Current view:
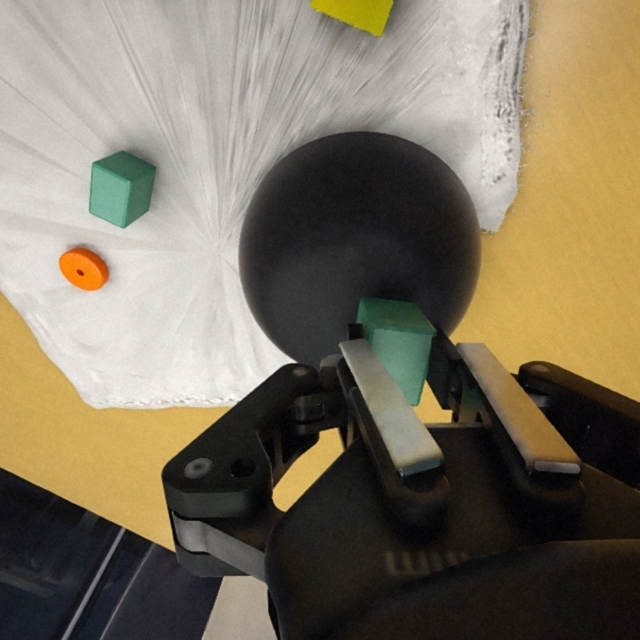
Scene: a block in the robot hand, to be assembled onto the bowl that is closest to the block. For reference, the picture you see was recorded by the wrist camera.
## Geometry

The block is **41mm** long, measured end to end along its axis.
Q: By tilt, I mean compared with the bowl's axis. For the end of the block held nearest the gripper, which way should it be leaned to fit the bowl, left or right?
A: left
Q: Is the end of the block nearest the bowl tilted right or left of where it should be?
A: left
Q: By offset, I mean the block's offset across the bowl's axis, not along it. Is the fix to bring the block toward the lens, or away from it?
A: Away from the lens, 1.7 mm.
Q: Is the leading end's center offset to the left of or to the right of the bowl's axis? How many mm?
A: 18.4 mm right
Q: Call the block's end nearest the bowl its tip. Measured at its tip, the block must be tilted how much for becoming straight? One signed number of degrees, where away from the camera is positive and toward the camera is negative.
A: -17.5°
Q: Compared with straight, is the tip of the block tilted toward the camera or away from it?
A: The tip is tilted 17.5° away from the camera.
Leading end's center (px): (381, 332)
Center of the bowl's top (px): (348, 318)
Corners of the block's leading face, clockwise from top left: (360, 295), (414, 302), (400, 366), (349, 360)
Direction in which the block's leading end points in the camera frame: [0.01, -0.34, 0.94]
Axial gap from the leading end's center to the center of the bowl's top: 12.7 mm
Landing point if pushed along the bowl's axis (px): (381, 318)
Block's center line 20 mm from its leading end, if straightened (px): (381, 357)
